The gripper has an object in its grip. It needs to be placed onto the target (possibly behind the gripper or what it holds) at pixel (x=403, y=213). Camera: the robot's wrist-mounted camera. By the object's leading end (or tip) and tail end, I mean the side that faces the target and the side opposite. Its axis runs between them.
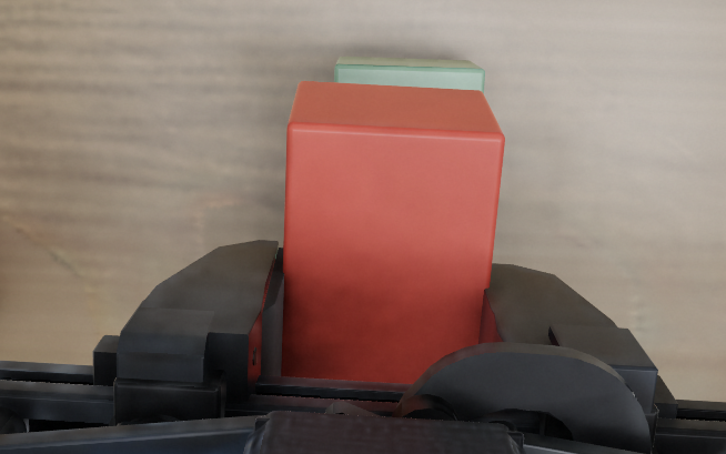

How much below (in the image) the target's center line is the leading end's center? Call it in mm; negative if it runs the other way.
0.4

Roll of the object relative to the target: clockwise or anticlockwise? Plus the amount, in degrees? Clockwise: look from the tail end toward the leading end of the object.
1° clockwise

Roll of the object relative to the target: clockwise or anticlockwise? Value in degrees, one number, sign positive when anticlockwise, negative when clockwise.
-1

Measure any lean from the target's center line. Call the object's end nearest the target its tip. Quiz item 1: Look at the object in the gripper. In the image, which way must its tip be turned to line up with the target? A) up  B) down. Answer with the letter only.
B

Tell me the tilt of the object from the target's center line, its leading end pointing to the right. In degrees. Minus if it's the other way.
0

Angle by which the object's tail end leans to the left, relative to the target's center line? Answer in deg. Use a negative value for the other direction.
0
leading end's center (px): (379, 258)
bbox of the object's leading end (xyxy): [287, 79, 483, 416]
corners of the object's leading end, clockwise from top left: (298, 79), (483, 89), (451, 416), (287, 408)
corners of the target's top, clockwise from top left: (333, 62), (487, 67), (469, 353), (325, 349)
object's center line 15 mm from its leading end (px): (381, 291)
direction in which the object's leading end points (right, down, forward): [0.00, -0.38, 0.93]

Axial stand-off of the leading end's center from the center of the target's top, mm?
Unclear from nearly end-on: probably 18 to 41 mm. A look from the side would help.
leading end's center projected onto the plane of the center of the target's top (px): (377, 215)
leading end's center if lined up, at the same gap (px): (411, 256)
